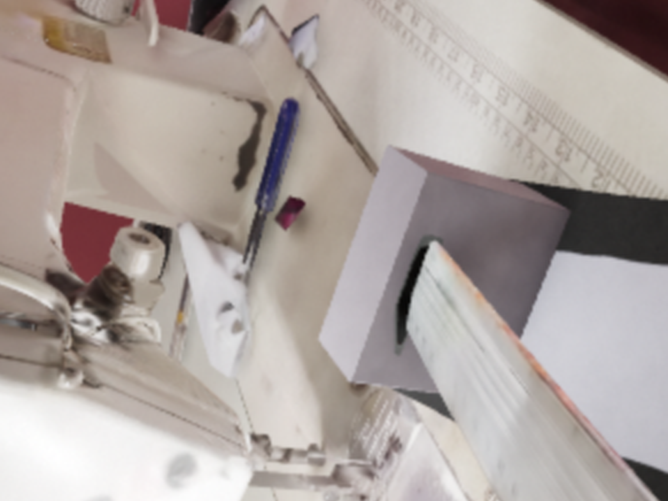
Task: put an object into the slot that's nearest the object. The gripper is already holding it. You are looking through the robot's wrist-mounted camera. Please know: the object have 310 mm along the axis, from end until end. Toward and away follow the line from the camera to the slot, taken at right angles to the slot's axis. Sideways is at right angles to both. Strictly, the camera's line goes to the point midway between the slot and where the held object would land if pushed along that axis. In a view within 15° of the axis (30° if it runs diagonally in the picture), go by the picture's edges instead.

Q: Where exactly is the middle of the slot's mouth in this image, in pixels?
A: [410, 295]
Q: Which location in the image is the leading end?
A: [419, 283]
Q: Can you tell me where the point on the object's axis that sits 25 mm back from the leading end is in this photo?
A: [436, 311]
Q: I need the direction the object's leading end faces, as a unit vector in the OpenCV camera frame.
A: [-0.25, -0.14, 0.96]
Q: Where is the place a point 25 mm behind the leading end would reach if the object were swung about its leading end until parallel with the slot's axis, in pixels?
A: [456, 318]
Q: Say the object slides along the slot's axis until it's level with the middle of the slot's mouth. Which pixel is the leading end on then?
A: [412, 277]
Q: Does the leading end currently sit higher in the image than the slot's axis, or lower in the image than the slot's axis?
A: Higher
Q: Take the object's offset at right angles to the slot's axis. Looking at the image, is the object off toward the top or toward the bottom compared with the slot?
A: It's off toward the top of the image.
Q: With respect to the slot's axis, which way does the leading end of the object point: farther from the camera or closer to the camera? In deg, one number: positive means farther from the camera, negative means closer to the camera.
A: 14
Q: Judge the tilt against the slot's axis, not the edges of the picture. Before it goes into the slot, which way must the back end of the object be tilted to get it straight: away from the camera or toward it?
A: The back end must be tilted 14° away from the camera.
